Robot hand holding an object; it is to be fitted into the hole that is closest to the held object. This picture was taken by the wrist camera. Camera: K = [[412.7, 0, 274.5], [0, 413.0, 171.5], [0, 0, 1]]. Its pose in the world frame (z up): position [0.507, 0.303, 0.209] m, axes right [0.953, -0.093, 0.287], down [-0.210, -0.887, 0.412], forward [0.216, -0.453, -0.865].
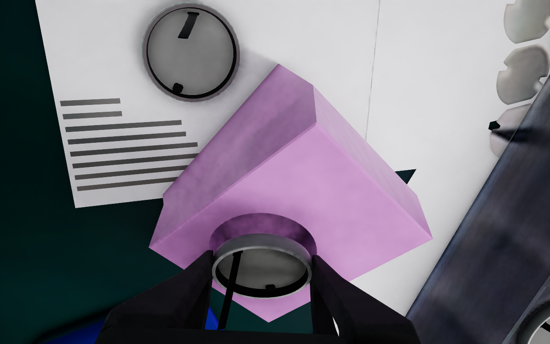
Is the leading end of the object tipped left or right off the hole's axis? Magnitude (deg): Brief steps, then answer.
Leading end at [262, 258]
30 mm back along its center line: [259, 317]
If it were straight, that would be at [259, 312]
The difference has a component of 1.2 px right
At about 2.31 px/mm, that's 1.2 / 2.31 = 0.5 mm
Its tail end leans asin(0.5 / 30) = 1° that way, so its leading end points left
Answer: 1° left
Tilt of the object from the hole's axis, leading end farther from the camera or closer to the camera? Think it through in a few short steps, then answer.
If it were straight, the object would be seen about 50° from end-on
It's seen about 57° from end-on
Its tail end leans 57 - 50 = 7° farther from the camera, so its leading end points closer to the camera
Answer: Closer
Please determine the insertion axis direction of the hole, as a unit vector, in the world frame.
[0.33, 0.18, -0.93]
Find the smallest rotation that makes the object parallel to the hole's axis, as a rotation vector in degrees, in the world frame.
[-7, 0, -2]
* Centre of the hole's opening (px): [262, 252]
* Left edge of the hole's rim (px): [208, 249]
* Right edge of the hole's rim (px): [316, 255]
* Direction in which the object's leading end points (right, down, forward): [0.02, -0.71, 0.70]
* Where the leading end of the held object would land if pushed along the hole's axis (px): [263, 252]
